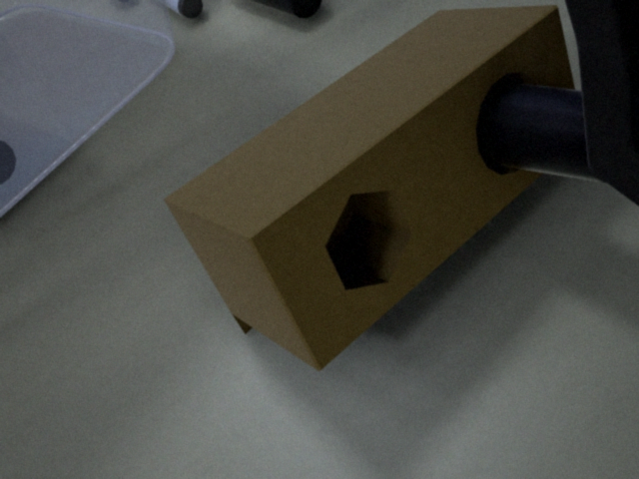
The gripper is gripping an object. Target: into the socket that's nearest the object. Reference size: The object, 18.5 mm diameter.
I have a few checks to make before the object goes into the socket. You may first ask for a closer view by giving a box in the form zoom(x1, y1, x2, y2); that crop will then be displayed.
zoom(450, 30, 630, 210)
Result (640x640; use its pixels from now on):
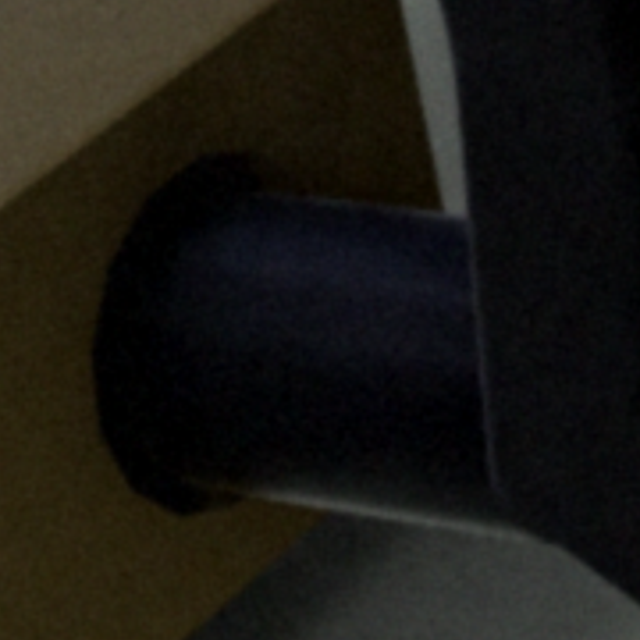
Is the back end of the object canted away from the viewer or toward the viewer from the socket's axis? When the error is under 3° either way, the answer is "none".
none
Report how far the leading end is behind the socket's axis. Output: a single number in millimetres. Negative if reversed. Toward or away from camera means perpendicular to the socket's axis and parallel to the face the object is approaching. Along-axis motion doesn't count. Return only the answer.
-0.2
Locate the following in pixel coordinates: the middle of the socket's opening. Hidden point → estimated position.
x=218, y=336
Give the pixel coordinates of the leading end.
x=219, y=339
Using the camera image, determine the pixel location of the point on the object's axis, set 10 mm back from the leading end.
x=351, y=357
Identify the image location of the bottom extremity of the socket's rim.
x=186, y=516
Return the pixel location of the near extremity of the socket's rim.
x=94, y=320
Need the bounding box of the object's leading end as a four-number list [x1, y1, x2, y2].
[119, 191, 314, 483]
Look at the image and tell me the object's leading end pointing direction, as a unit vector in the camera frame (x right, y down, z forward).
[-0.57, -0.24, 0.79]
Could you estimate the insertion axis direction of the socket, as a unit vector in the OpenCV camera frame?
[-0.57, -0.23, 0.79]
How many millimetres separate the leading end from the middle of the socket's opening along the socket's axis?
0.3 mm
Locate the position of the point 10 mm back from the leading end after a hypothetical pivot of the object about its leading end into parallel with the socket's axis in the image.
x=352, y=356
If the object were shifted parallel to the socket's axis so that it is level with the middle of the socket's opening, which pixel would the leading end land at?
x=215, y=339
